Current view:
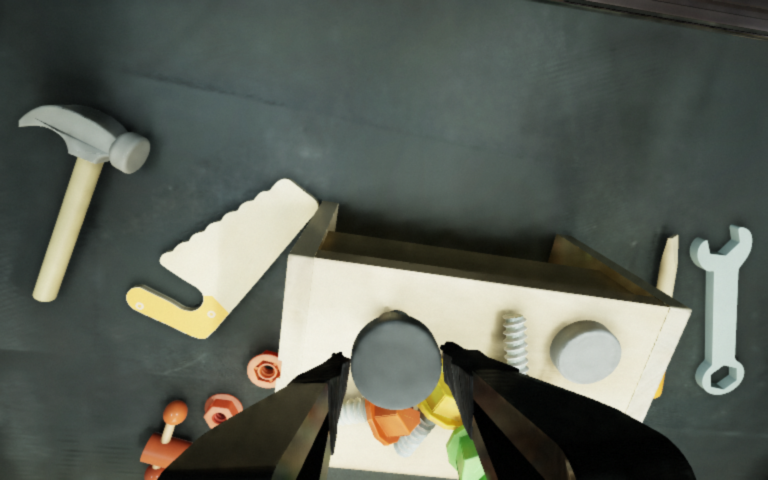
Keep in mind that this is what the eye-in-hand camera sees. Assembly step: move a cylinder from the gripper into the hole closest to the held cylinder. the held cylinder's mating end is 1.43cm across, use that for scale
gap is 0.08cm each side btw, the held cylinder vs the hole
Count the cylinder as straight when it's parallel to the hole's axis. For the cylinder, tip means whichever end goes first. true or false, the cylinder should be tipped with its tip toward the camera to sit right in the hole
true
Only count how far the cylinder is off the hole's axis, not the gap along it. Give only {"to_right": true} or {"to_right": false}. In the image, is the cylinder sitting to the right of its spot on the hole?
{"to_right": false}
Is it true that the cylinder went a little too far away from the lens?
No
